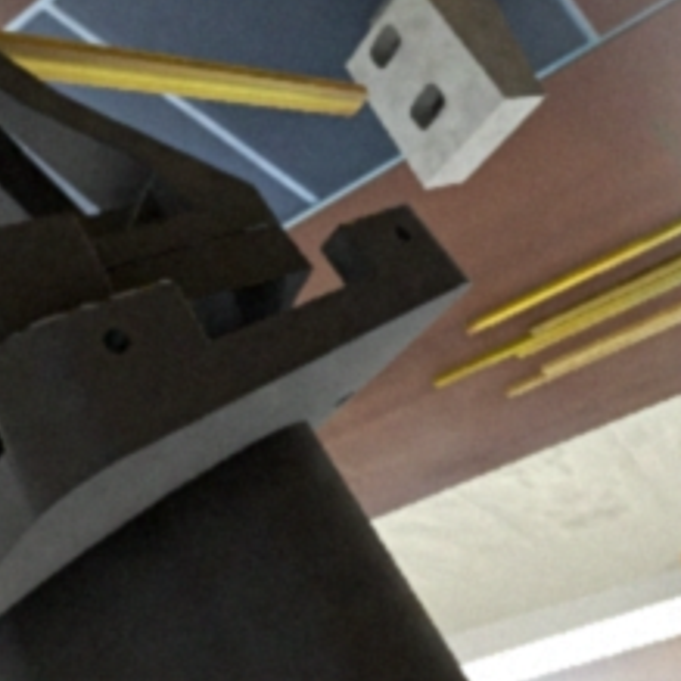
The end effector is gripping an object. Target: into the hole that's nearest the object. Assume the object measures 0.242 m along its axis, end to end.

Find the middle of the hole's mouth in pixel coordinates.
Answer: [427, 106]
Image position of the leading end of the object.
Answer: [357, 100]
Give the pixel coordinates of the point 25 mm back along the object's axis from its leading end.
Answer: [290, 91]
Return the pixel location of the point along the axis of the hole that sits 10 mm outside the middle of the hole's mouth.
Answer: [405, 108]
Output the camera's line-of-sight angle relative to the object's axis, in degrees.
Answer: 47°
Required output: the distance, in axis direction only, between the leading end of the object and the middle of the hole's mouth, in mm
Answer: 33.2 mm
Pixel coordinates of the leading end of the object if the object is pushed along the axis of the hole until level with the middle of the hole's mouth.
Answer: [434, 94]
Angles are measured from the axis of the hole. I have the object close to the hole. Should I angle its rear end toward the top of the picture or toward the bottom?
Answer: Bottom
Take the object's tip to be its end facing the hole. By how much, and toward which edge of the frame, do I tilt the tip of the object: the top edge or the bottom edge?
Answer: 9° toward the top edge
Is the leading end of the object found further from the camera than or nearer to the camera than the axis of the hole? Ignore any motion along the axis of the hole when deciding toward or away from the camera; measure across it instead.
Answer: Nearer
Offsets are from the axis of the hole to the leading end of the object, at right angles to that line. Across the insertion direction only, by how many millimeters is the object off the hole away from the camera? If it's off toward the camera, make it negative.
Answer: -3.4 mm
